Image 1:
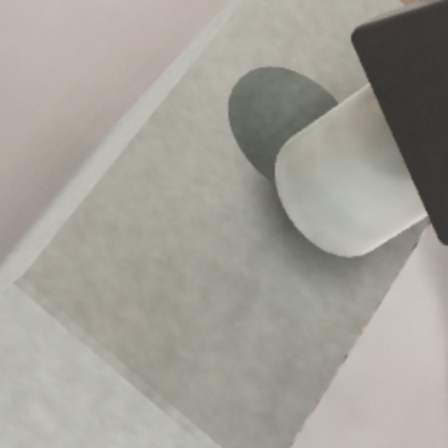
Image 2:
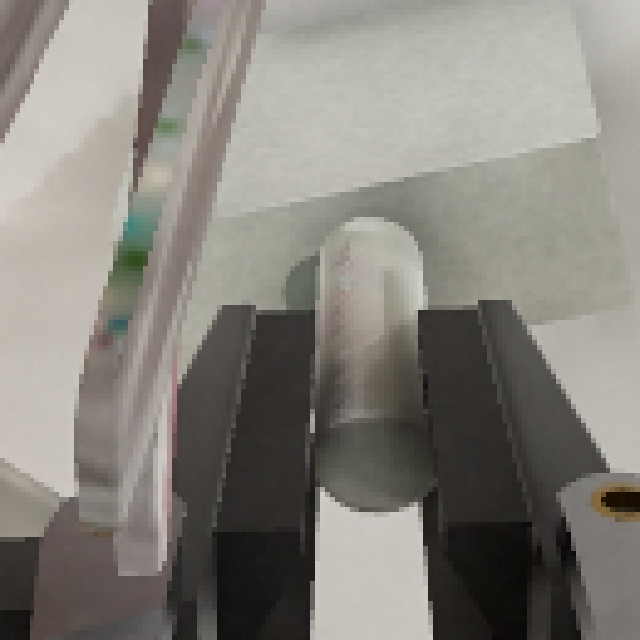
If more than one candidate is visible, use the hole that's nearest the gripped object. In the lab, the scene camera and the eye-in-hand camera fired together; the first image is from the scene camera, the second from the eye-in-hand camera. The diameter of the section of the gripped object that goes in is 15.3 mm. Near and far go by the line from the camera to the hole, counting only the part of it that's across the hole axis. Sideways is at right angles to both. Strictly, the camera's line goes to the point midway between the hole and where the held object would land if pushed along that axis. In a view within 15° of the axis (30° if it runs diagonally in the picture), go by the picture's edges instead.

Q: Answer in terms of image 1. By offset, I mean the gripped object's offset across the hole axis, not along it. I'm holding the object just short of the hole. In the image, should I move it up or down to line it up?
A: up

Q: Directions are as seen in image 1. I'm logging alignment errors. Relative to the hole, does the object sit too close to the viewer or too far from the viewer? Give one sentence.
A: It sits too close to the viewer.

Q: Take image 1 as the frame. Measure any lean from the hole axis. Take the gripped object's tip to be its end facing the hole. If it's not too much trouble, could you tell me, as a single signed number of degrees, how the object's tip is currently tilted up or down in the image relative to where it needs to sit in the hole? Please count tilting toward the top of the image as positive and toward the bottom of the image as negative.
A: +7°
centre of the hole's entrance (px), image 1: [295, 131]
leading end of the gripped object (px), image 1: [322, 199]
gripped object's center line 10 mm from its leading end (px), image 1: [378, 162]
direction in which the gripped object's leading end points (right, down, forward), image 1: [-0.59, 0.43, 0.68]
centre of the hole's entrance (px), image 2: [341, 294]
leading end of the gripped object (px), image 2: [370, 256]
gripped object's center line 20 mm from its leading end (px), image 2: [369, 335]
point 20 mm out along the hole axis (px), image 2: [336, 388]
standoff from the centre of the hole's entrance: 1.0 mm
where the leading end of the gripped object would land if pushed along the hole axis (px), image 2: [370, 252]
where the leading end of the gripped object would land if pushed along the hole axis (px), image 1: [317, 204]

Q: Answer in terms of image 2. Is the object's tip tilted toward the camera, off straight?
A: No.

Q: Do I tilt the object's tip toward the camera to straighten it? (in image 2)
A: Yes.
